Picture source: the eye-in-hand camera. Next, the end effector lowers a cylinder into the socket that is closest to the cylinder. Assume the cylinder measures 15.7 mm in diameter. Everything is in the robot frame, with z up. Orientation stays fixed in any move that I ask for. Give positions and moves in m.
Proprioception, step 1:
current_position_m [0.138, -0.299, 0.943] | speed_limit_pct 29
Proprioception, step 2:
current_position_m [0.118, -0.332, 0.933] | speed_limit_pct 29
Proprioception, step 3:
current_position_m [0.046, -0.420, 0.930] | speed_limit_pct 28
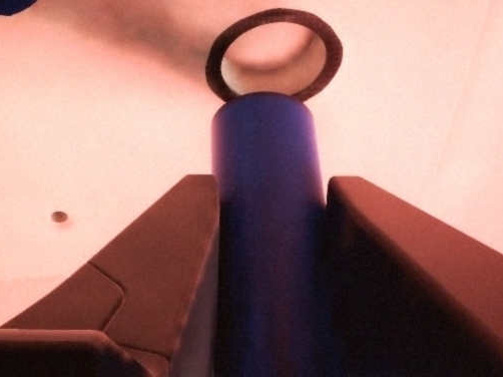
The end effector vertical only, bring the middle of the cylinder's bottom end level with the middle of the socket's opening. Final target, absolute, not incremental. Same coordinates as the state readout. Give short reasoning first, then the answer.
Now at [0.046, -0.420, 0.930]
Move by [0.000, 0.000, -0.011]
x: 0.046 + 0.000 = 0.046
y: -0.420 + 0.000 = -0.420
z: 0.930 - 0.011 = 0.919
So: [0.046, -0.420, 0.919]
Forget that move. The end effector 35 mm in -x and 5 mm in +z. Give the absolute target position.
[0.011, -0.420, 0.935]
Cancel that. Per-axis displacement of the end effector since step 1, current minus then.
[-0.092, -0.121, -0.013]
